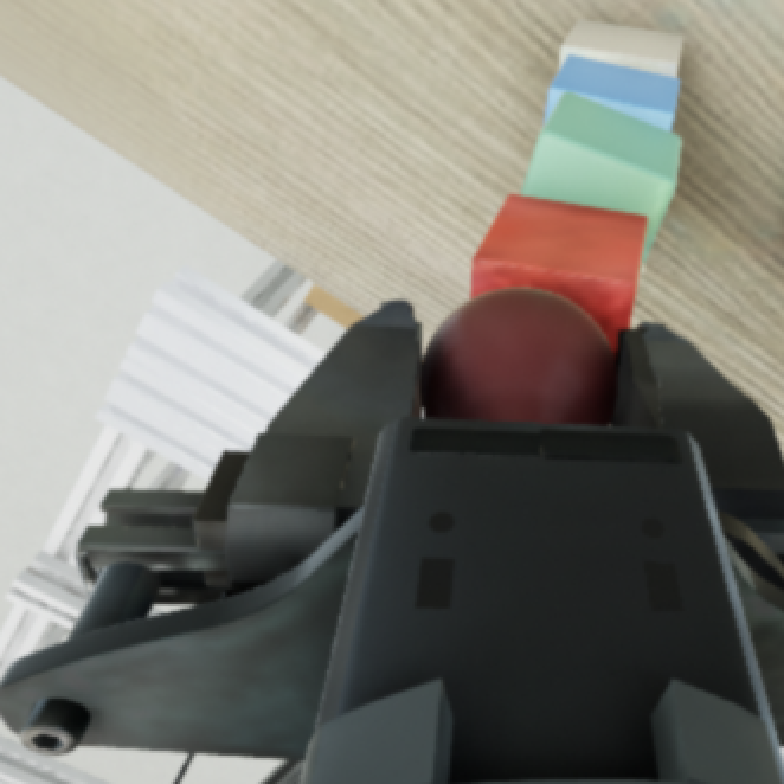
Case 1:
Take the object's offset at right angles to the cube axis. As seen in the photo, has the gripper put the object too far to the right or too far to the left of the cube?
It has put it too far to the left.
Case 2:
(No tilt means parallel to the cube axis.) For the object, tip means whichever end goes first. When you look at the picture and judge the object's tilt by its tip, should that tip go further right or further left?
The tip should go further right.
